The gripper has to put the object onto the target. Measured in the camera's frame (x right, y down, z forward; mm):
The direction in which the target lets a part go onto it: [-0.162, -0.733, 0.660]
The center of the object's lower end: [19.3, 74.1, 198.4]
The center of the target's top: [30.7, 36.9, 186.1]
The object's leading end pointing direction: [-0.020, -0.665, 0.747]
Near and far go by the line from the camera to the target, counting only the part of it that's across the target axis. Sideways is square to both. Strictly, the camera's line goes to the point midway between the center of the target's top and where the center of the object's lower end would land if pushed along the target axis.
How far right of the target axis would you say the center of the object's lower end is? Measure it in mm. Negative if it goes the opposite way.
-21.3
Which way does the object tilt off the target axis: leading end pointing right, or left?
Right
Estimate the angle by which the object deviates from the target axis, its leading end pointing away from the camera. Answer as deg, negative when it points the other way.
8
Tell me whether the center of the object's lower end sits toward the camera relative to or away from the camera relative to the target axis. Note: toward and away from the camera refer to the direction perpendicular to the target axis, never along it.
Away
